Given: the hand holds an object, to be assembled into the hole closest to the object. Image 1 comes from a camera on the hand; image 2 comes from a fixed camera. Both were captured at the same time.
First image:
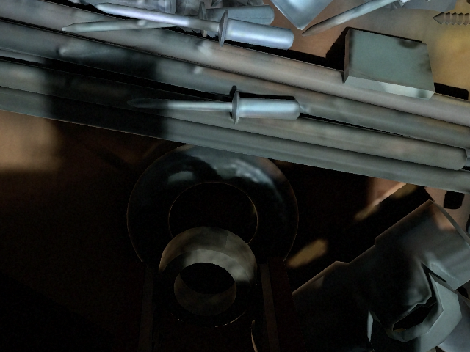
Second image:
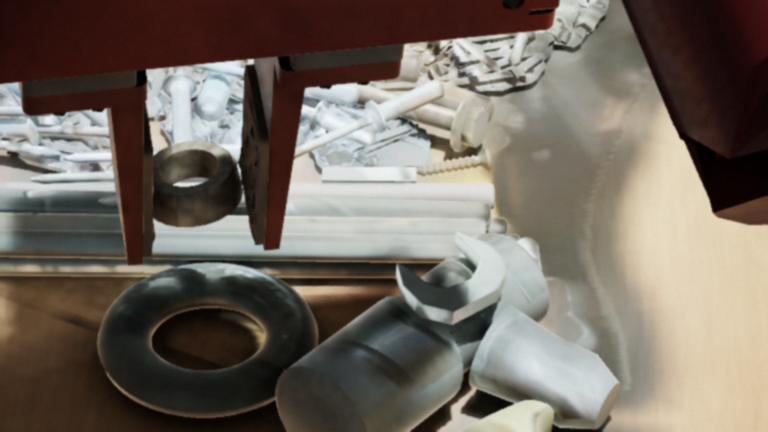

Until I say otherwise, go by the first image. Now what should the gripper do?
Swing the object's rear end 5 deg right, pivoting on its leading end. Shift the object 7.0 mm away from the camera. Then slide it straight in.
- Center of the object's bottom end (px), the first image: (208, 269)
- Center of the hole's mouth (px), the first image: (213, 229)
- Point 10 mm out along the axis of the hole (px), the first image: (213, 246)
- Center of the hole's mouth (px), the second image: (207, 323)
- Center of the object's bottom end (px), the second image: (193, 196)
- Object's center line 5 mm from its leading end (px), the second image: (190, 179)
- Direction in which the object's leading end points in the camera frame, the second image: [0.09, 0.78, 0.62]
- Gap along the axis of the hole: 32.6 mm
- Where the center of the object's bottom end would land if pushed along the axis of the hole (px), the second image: (199, 304)
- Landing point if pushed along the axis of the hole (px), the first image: (209, 207)
